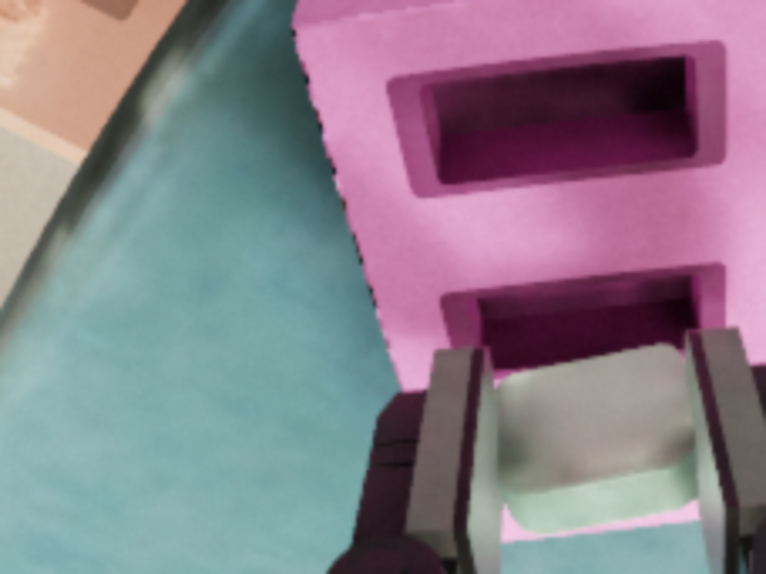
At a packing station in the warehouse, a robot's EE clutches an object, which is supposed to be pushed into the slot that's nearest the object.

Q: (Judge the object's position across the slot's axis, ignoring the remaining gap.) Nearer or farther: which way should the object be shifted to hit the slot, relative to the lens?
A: Nearer

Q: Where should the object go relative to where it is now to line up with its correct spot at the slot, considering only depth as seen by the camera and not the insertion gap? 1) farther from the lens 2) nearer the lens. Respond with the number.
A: 2

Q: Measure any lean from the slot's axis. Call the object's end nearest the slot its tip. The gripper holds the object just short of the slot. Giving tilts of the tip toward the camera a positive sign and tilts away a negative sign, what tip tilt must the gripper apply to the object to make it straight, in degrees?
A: +2°

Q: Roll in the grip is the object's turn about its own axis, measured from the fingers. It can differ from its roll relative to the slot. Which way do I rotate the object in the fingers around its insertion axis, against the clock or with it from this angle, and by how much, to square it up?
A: With the clock, 9°

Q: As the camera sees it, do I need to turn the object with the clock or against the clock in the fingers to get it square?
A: with

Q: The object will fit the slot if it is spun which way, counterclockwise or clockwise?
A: clockwise

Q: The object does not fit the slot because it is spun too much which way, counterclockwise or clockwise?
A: counterclockwise
